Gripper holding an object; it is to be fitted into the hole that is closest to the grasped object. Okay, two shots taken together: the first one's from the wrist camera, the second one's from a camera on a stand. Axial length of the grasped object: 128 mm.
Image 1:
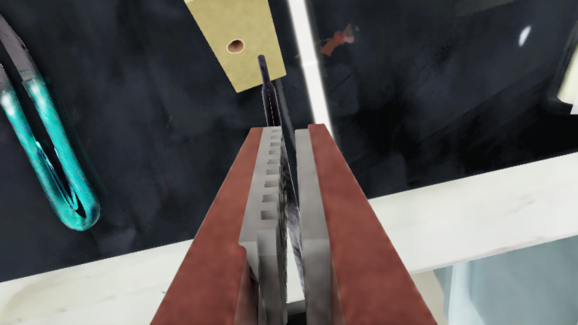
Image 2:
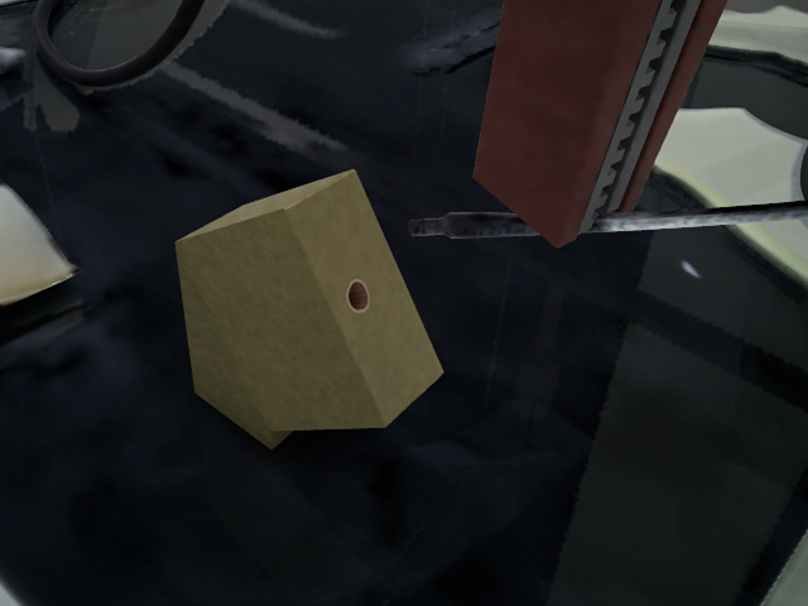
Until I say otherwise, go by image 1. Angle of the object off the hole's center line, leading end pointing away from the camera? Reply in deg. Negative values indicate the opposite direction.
-6
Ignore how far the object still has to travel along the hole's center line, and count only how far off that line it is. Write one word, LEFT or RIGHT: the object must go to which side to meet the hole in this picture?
LEFT
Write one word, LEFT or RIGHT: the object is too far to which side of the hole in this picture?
RIGHT
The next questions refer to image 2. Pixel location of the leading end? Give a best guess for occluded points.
(411, 228)
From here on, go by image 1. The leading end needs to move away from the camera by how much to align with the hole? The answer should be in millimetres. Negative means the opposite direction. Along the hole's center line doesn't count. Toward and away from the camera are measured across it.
+9
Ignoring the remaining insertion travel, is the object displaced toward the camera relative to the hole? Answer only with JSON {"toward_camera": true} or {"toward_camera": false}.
{"toward_camera": true}
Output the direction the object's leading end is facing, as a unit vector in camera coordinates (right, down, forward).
[-0.22, -0.95, 0.22]
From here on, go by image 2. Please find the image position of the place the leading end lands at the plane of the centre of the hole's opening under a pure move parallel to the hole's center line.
(359, 240)
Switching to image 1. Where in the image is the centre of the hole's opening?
(236, 46)
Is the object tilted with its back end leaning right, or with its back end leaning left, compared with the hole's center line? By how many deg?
left, 6 degrees
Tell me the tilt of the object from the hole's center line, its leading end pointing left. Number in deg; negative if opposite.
-6
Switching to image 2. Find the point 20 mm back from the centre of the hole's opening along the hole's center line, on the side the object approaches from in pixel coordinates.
(437, 281)
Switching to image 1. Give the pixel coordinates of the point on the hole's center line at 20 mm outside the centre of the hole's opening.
(253, 99)
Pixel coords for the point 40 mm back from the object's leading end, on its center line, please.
(293, 200)
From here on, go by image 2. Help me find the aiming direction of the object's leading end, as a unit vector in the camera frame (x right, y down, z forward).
[-0.69, -0.02, 0.72]
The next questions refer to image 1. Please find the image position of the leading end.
(260, 56)
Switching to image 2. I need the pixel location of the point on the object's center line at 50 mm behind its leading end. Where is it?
(659, 213)
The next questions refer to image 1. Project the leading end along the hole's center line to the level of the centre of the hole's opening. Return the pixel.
(247, 19)
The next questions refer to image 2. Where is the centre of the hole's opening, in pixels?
(358, 296)
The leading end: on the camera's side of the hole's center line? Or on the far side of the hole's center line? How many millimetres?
far side, 3 mm
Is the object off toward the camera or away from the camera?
away from the camera
